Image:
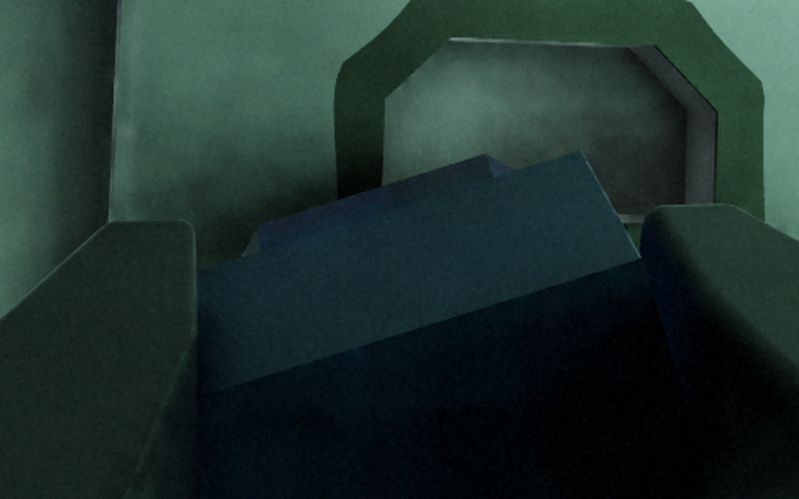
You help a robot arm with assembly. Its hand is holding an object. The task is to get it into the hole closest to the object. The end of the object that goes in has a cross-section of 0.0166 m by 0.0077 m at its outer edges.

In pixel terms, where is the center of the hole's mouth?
[554, 129]
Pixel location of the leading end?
[392, 256]
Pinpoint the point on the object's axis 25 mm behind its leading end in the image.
[437, 443]
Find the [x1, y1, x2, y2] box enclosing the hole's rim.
[386, 39, 717, 224]
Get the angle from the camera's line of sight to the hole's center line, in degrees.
5 deg
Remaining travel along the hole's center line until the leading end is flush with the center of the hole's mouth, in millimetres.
Unclear from nearly end-on: probably 0 to 14 mm. A look from the side would help.
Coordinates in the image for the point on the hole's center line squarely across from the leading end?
[564, 131]
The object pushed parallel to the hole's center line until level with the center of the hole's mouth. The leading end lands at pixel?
[390, 249]
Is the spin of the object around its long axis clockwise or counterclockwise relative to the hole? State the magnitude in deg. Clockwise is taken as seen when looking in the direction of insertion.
Counterclockwise, 22 deg
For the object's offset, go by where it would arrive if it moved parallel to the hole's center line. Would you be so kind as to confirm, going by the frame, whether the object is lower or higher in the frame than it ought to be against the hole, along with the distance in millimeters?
Lower, 7 mm
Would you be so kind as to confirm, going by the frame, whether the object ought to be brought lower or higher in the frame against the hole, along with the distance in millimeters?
Higher, 7 mm
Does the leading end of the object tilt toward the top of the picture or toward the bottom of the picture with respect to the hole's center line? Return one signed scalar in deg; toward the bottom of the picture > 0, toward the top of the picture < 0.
-15
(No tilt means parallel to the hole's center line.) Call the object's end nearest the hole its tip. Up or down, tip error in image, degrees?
Up 15°
